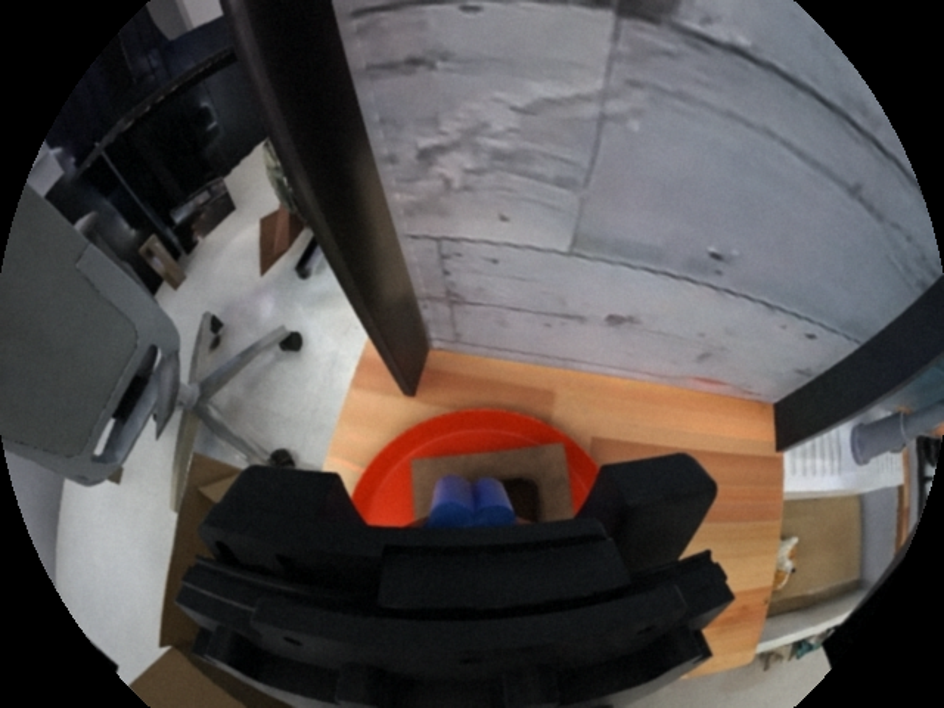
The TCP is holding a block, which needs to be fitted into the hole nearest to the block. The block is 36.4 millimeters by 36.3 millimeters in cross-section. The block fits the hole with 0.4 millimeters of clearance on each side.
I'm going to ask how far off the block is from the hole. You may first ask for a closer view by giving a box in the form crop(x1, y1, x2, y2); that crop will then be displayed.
crop(360, 380, 630, 650)
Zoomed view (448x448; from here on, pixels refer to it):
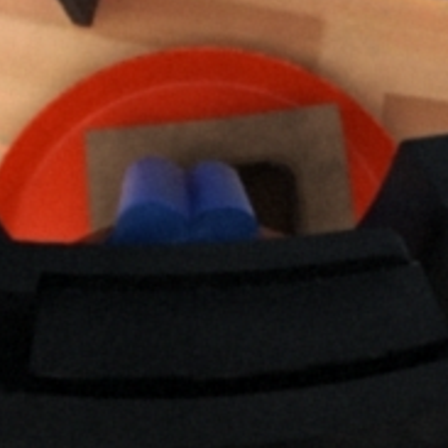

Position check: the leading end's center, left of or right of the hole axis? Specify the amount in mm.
Left, 21.6 mm

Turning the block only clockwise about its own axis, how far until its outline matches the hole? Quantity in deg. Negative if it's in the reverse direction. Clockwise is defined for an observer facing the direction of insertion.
-11.4

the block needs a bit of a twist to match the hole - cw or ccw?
ccw

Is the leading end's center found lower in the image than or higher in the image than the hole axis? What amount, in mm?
Higher, 1.7 mm

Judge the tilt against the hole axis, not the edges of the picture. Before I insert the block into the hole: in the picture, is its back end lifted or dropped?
Dropped

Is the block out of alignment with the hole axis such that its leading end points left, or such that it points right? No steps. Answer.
Left

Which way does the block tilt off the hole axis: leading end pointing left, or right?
Left
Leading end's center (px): (179, 211)
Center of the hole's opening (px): (246, 214)
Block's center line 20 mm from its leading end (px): (181, 237)
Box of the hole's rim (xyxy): [188, 156, 305, 271]
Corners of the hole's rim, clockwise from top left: (188, 169), (293, 156), (305, 258), (198, 271)
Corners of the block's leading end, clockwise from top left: (126, 152), (243, 162), (230, 264), (118, 255)
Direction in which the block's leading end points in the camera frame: [-0.04, 0.08, 1.00]
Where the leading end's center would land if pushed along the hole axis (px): (184, 210)
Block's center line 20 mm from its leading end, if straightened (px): (173, 212)
